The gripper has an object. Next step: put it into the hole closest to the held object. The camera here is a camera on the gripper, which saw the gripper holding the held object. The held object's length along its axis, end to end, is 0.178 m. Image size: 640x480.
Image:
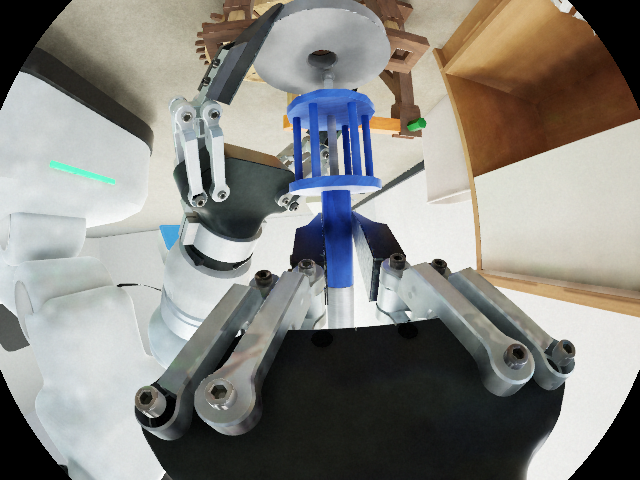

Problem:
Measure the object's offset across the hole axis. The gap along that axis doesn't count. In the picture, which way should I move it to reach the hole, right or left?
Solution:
left
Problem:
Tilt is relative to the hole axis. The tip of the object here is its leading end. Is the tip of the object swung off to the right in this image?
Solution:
Yes.
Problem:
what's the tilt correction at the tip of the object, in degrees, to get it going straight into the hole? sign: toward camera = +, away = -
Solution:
-6°
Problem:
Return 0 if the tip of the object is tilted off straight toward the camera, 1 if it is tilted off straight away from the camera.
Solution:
0
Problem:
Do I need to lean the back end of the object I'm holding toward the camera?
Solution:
Yes.
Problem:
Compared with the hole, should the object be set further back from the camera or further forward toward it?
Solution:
Further forward
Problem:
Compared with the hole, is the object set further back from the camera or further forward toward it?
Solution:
Further back
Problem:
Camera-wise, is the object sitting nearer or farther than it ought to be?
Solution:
farther
